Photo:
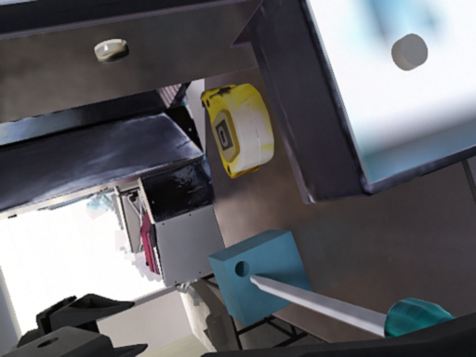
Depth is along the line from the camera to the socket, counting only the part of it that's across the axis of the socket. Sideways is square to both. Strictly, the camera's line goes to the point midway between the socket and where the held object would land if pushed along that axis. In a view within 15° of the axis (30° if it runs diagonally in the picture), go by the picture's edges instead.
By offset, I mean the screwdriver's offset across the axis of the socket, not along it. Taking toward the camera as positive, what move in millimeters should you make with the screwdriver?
6.8 mm

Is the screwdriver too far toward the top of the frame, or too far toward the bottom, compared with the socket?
Too far toward the bottom
